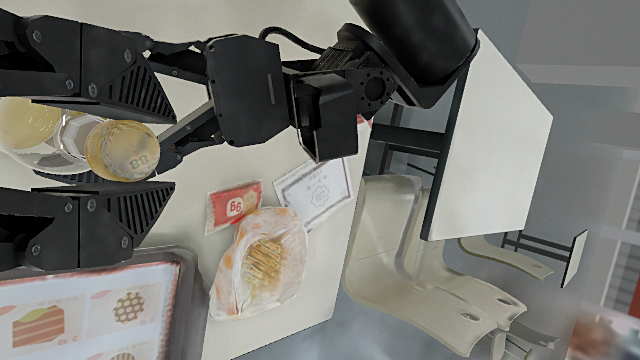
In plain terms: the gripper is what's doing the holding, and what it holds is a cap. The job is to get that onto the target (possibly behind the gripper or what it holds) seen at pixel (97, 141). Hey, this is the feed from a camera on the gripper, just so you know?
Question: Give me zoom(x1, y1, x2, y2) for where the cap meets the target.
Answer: zoom(30, 110, 150, 230)
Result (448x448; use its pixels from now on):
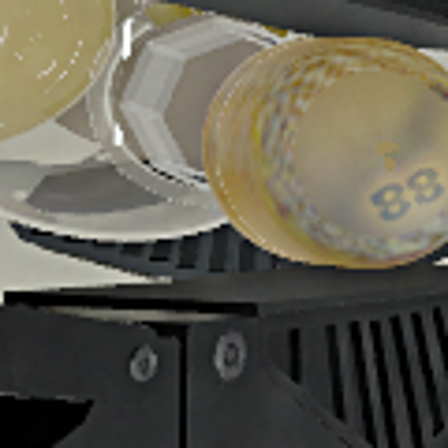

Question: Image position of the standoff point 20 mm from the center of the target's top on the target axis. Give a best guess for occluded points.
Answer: (309, 135)

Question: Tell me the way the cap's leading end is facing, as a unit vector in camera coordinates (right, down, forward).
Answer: [-0.78, -0.07, 0.62]

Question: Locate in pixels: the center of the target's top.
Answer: (251, 116)

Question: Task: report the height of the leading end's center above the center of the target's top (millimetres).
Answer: 17.5 mm

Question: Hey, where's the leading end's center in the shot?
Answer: (323, 151)

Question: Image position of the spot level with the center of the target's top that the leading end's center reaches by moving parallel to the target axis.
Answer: (273, 133)

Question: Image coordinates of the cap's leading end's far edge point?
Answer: (428, 186)

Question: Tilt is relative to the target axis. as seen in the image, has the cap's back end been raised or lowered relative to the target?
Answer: it's been raised.

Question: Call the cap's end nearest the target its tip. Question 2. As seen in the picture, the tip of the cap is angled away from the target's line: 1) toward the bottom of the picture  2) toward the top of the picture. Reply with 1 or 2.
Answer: 1

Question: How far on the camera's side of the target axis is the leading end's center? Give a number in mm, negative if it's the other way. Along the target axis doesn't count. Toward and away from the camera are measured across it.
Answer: -3.6

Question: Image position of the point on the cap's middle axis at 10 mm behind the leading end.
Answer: (358, 153)

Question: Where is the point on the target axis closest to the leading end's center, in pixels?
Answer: (301, 132)

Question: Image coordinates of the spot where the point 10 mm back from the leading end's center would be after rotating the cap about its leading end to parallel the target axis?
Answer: (355, 162)
